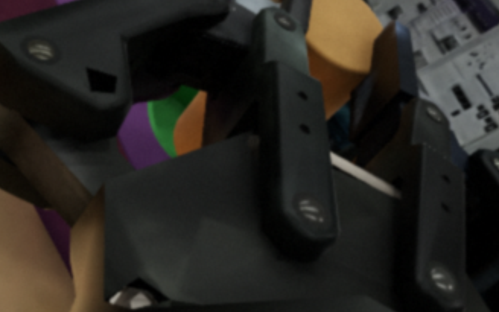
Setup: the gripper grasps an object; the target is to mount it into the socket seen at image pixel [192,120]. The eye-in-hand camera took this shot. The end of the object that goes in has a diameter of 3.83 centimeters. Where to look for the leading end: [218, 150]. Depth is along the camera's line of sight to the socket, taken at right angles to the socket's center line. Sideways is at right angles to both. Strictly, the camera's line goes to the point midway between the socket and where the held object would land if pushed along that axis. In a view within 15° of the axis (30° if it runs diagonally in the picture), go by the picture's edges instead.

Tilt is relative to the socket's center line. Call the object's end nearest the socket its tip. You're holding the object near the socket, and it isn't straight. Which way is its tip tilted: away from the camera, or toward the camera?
away

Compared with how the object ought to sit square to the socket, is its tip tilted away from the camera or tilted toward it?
Away from the camera

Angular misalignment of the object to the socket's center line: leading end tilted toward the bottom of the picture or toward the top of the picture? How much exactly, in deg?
Down, 14°

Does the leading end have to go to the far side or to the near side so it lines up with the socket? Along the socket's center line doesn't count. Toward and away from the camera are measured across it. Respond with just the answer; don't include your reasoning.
Far side

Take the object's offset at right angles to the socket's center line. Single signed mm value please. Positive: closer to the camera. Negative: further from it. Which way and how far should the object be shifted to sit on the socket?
-21

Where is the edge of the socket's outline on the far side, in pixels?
[220, 105]

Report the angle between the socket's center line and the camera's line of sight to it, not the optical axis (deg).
46°

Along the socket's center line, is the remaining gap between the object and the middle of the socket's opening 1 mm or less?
No

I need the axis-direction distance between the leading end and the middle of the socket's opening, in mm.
25 mm

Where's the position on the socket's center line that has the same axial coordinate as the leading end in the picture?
[230, 97]

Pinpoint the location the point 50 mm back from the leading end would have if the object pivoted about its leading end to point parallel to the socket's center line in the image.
[319, 98]

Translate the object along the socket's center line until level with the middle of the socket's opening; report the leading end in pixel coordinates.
[178, 170]
